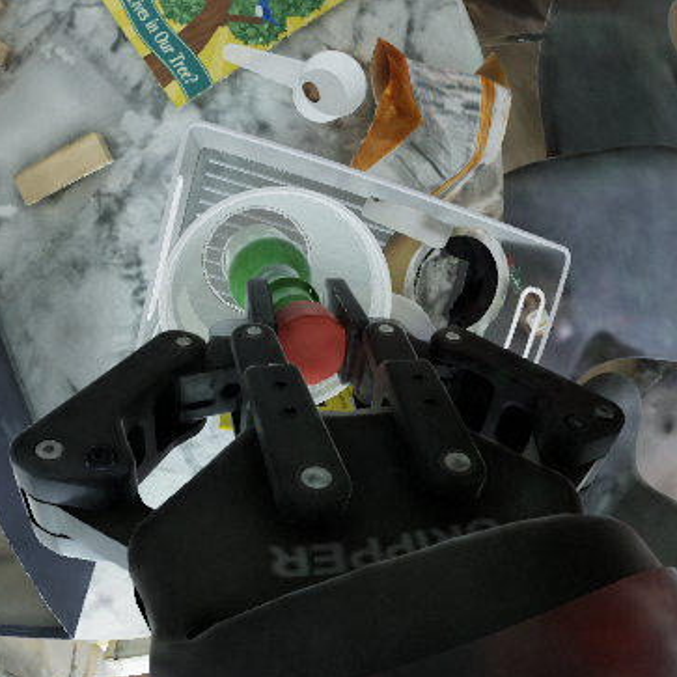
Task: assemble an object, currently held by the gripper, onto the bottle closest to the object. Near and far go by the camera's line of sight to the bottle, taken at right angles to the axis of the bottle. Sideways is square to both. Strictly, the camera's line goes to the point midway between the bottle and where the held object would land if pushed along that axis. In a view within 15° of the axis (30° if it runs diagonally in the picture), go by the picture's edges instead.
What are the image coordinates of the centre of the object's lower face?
[301, 334]

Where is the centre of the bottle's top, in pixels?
[293, 319]

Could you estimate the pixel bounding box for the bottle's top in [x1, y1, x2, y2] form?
[268, 294, 319, 344]

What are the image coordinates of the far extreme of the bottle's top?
[305, 341]

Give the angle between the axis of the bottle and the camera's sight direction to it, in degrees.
19

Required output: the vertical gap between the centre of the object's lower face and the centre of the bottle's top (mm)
32.0

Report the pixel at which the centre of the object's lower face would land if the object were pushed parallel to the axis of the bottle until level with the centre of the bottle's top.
[288, 308]

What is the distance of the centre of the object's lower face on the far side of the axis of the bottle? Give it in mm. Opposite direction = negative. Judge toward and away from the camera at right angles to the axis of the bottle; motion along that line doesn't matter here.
-5.1

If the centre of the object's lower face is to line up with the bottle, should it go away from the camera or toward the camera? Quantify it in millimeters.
5.1 mm away
